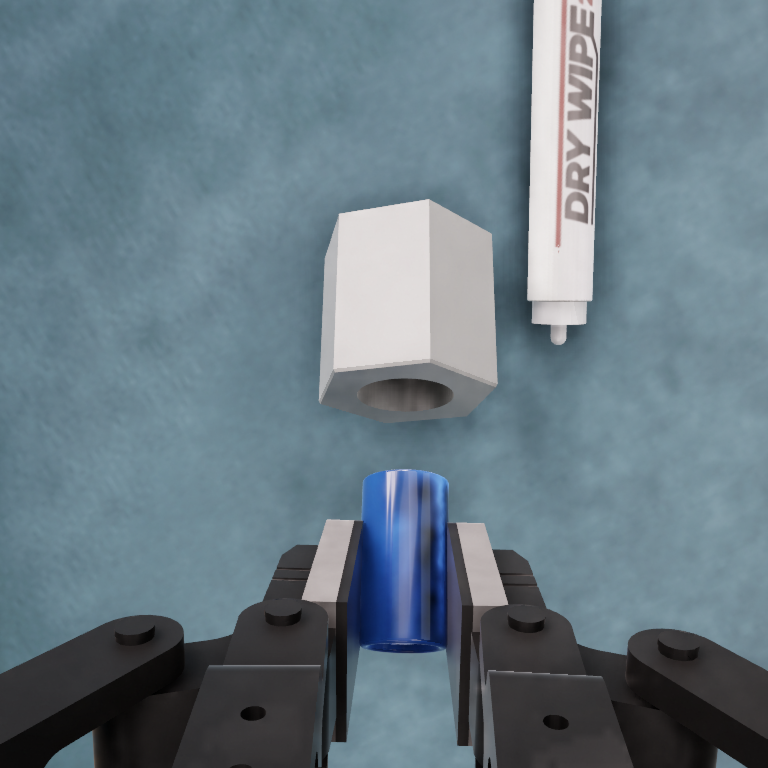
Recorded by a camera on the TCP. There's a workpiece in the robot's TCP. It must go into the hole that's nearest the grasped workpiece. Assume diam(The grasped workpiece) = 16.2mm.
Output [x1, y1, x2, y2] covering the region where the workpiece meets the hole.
[160, 240, 540, 620]
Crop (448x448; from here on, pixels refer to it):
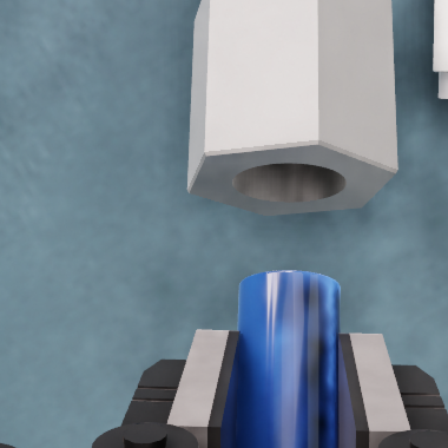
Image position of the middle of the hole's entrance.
[289, 183]
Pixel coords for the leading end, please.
[289, 285]
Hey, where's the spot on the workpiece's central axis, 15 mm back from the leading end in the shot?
[288, 379]
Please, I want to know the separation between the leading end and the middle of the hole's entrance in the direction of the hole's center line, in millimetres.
17.2
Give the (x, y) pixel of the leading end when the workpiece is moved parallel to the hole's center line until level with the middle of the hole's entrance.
[289, 184]
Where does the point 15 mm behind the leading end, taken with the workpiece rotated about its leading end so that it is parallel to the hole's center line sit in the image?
[289, 380]
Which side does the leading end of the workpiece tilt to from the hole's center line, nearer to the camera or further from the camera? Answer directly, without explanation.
further
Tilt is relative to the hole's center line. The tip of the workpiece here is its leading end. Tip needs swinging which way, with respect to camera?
Toward the camera.
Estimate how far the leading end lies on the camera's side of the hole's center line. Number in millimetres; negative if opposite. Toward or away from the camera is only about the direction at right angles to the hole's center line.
-0.5
